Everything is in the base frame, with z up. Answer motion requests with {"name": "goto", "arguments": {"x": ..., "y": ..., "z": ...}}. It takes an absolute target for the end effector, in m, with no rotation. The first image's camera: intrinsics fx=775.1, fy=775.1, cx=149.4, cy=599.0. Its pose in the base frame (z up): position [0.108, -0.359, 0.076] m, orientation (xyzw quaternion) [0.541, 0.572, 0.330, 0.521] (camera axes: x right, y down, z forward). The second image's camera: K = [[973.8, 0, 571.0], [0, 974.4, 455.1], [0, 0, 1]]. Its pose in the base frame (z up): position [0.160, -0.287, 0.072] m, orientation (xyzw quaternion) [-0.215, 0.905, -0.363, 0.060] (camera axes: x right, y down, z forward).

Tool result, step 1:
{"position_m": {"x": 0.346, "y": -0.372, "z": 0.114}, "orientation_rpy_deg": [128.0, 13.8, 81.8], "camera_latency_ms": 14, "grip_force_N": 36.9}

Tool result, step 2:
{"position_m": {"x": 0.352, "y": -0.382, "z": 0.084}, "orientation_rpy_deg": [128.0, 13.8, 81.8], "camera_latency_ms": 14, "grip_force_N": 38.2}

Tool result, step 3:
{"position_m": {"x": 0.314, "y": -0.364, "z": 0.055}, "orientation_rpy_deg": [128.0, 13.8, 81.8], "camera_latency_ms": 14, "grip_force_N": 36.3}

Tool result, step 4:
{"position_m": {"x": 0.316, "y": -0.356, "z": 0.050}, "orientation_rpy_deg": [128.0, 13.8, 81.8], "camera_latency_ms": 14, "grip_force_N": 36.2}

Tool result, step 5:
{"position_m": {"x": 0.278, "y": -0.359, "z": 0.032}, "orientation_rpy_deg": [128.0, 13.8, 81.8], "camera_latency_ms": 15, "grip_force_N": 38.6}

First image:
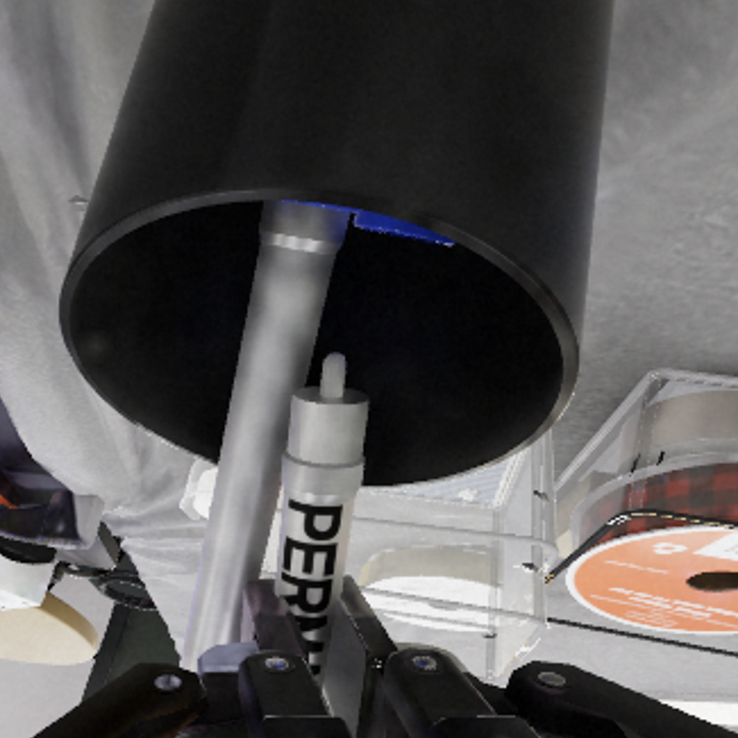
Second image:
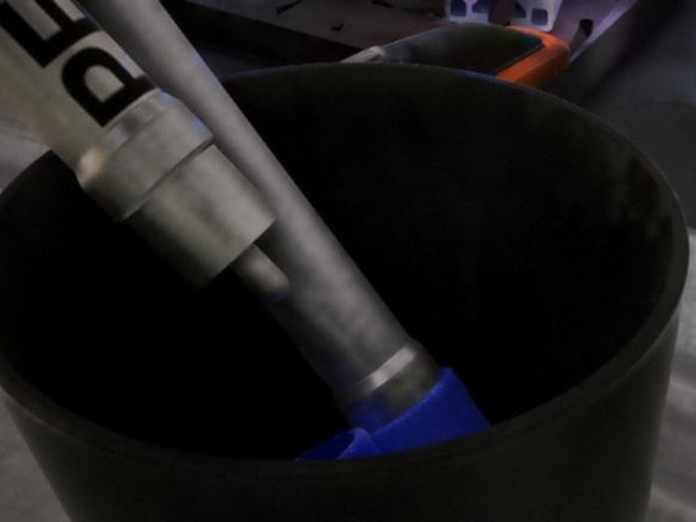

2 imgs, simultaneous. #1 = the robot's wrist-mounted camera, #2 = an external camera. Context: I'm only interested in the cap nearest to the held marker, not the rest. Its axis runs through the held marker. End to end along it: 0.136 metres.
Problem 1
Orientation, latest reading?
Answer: [128.0, 13.8, 81.8]
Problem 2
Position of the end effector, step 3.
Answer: {"x": 0.314, "y": -0.364, "z": 0.055}
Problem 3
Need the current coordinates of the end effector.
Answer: {"x": 0.278, "y": -0.359, "z": 0.032}
